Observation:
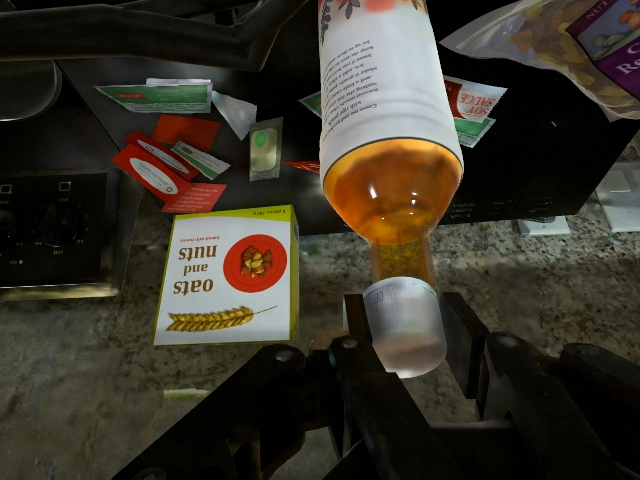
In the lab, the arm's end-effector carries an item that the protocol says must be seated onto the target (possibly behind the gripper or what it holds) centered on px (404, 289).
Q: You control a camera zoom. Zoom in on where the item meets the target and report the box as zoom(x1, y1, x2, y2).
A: zoom(320, 240, 480, 400)
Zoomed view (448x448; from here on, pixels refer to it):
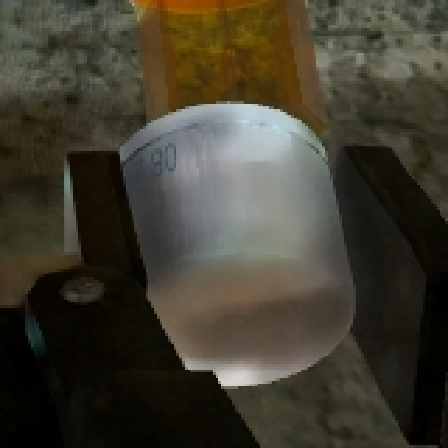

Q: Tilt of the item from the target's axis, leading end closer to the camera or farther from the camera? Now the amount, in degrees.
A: 19 degrees farther

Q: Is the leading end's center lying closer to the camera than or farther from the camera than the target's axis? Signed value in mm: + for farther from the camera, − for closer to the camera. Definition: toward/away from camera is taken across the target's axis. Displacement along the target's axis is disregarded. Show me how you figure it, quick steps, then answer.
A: Leading end at [216, 178], target at [237, 137]
Gap along the axis ≈ 7.4 mm
Pushed straight on, it lands at [210, 131]
Its miss has a component of 9.9 px closer to the camera
Scale that way ≈ 2.81 px/mm
Offset = 9.9 / 2.81 = 3.5 mm
=> -3.5

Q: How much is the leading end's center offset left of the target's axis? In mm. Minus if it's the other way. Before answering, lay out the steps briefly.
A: Leading end at [216, 178], target at [237, 137]
Gap along the axis ≈ 7.4 mm
Pushed straight on, it lands at [210, 131]
Its miss has a component of 26.4 px left
Scale that way ≈ 7.02 px/mm
Offset = 26.4 / 7.02 = 3.8 mm
=> +3.8

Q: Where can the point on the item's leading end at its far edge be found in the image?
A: [228, 246]

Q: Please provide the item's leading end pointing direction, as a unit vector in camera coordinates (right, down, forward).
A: [0.02, -0.65, 0.76]

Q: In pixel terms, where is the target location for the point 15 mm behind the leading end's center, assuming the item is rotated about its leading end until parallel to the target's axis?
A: [231, 283]
